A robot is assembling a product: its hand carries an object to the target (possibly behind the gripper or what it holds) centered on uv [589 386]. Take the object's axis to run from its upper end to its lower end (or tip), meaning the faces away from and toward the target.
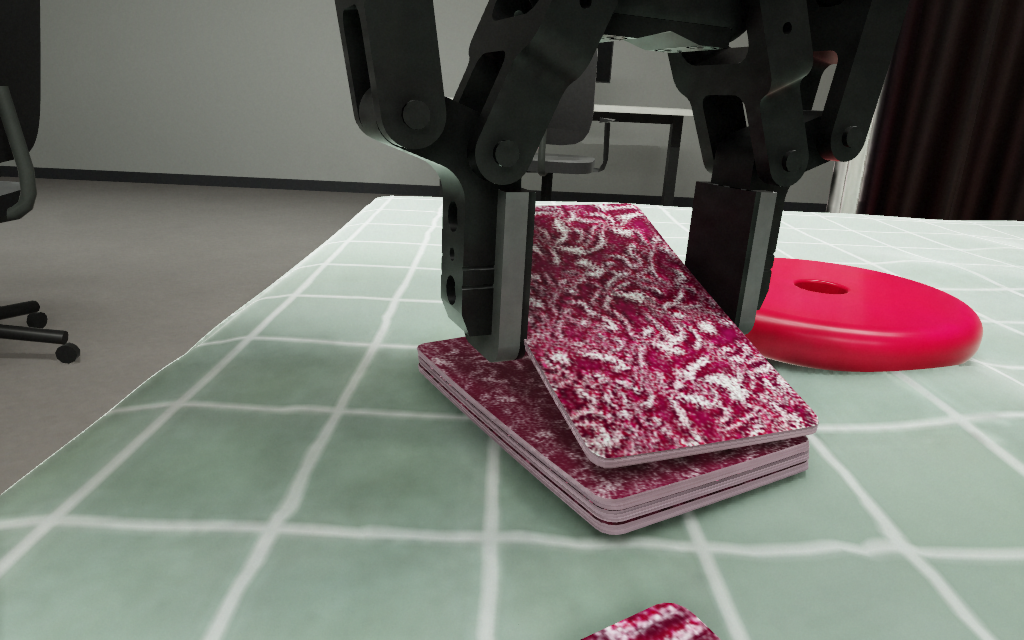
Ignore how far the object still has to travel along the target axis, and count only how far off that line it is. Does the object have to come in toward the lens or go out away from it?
in
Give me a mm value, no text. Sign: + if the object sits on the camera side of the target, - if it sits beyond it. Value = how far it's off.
-3.3
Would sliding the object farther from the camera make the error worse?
Yes
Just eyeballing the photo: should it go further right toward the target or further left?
It should go further left.
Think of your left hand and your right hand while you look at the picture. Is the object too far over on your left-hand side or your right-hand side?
It's too far over on the right-hand side.
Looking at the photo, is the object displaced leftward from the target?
No
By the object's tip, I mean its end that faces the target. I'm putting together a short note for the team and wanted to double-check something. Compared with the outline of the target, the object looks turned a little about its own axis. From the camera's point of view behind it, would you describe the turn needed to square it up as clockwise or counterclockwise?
Counterclockwise
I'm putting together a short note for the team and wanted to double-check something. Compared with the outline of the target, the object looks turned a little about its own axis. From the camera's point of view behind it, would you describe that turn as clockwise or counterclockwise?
Clockwise
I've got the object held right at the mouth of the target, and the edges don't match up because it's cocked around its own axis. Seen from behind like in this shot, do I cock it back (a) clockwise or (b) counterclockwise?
b
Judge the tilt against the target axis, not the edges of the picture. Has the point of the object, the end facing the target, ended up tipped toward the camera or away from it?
Away from it
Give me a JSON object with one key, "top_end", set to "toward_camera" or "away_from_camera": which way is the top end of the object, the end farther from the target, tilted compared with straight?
{"top_end": "toward_camera"}
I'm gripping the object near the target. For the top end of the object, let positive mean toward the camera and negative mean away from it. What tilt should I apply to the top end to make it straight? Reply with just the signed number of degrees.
-18
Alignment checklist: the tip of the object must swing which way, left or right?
right
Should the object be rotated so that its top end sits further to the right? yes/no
no
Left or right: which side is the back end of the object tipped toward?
Right
